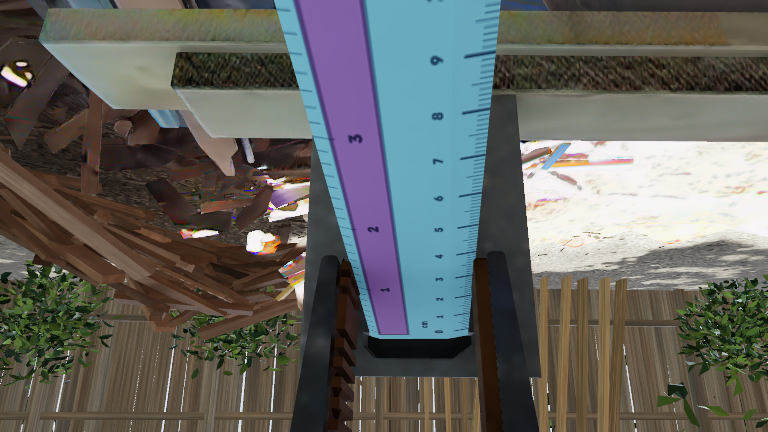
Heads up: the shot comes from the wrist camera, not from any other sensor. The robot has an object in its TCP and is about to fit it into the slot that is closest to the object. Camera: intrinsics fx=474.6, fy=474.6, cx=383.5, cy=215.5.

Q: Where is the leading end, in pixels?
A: x=418, y=336

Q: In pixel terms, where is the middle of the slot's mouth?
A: x=418, y=345

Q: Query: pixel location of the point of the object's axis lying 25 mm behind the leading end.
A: x=414, y=295

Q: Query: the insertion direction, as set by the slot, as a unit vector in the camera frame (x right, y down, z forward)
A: [0.08, 0.30, 0.95]

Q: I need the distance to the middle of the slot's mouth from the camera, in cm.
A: 15.2 cm

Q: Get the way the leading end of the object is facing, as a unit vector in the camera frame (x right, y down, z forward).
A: [0.10, 0.61, 0.78]

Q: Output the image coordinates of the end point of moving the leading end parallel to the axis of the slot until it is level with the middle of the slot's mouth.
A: x=419, y=337

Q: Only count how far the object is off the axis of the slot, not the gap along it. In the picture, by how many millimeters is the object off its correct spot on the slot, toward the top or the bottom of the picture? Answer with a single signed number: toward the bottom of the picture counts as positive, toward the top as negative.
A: -2.5 mm

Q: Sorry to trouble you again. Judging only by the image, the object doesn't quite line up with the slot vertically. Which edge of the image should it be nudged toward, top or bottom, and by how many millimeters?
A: Bottom, 2.5 mm

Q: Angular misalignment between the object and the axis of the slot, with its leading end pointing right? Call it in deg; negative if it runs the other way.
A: 1.3

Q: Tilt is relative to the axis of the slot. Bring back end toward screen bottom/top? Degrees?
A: Toward screen bottom, 20.1°

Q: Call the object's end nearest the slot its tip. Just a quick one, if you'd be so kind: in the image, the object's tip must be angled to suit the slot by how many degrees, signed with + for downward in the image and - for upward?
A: -20.1°
